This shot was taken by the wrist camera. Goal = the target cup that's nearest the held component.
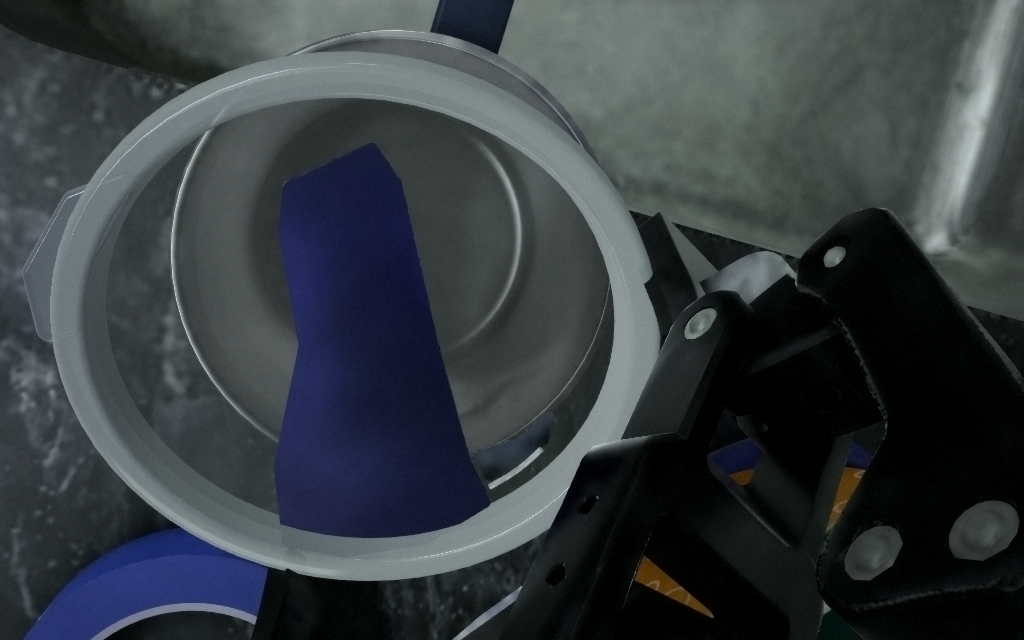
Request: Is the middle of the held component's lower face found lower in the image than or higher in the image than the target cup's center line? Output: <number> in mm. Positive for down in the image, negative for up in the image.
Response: 11.8

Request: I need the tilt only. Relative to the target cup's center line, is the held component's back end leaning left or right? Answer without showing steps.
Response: left

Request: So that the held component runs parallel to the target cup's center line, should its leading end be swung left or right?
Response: left

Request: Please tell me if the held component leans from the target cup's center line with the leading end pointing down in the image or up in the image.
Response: up

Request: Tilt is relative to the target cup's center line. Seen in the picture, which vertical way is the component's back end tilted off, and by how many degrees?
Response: Down, 23°

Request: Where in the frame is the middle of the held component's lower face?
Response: (362, 349)

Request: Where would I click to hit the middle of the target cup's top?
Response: (399, 258)

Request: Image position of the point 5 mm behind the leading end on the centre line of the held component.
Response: (360, 366)

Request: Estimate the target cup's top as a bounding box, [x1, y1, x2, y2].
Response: [167, 27, 619, 479]

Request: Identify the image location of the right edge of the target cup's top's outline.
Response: (621, 257)

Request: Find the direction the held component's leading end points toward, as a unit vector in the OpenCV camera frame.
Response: [-0.04, -0.50, 0.87]

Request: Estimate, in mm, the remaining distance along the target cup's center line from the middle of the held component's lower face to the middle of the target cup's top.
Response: Unclear when looking along the axis: about 22 to 44 mm. A side view would settle it.

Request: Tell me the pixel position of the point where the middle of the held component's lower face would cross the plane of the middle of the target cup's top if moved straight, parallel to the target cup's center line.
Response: (367, 319)

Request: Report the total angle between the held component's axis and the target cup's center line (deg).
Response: 23 degrees
